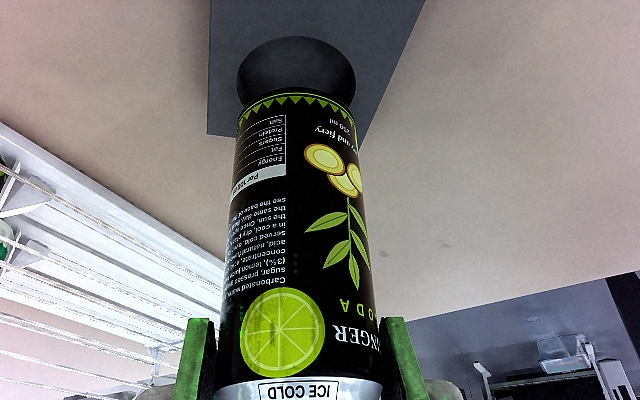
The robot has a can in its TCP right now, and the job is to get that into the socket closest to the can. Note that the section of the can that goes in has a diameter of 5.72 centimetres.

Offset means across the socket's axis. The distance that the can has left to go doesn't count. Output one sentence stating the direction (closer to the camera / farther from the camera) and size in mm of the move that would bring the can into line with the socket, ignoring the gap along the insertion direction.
Move it 10 mm closer to the camera.

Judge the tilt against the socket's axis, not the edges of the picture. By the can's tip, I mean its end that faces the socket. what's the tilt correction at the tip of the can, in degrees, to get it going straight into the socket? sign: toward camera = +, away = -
-3°
